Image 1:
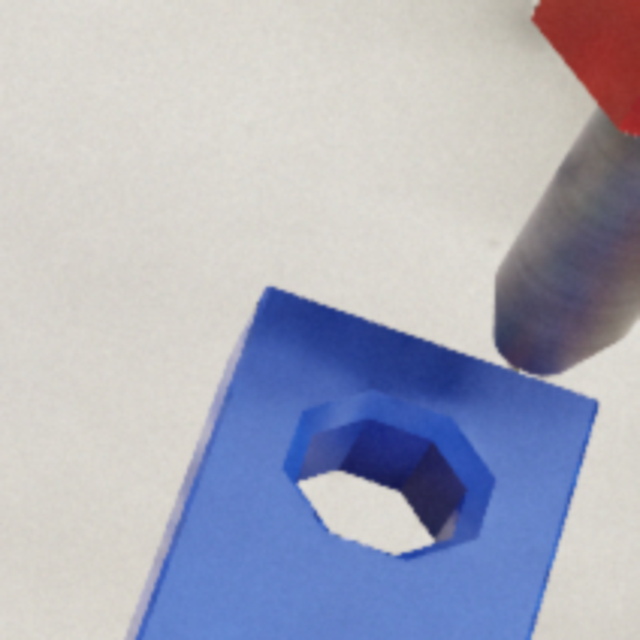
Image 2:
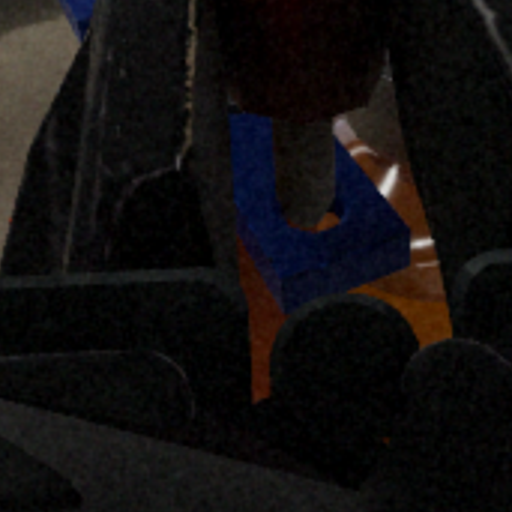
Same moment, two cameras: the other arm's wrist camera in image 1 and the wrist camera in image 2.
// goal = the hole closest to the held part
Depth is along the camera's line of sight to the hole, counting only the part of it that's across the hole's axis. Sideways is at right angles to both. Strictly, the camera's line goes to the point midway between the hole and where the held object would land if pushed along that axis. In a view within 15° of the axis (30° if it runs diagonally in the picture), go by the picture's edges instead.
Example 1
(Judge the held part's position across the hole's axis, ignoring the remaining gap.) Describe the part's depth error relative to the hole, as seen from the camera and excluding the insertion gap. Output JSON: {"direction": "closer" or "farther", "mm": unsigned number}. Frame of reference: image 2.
{"direction": "closer", "mm": 7.5}
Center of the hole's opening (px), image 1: (388, 474)
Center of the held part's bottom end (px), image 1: (532, 347)
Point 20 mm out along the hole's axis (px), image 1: (550, 209)
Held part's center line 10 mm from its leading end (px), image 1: (619, 212)
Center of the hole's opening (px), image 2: (312, 202)
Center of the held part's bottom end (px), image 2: (306, 215)
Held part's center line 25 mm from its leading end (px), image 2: (299, 47)
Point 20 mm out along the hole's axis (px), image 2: (307, 78)
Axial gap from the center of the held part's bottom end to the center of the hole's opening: 5.1 mm
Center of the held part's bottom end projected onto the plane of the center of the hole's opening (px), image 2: (307, 246)
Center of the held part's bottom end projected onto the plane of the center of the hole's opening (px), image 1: (491, 411)

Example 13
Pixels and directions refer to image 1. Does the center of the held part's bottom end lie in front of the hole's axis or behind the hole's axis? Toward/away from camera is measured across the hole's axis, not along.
Behind

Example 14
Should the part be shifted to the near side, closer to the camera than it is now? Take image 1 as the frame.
Yes

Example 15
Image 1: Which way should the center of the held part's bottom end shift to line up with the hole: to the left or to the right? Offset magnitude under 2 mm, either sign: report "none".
Left

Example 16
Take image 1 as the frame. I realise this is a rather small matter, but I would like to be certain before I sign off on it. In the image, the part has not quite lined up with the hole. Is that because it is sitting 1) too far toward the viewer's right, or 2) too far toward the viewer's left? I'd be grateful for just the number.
1
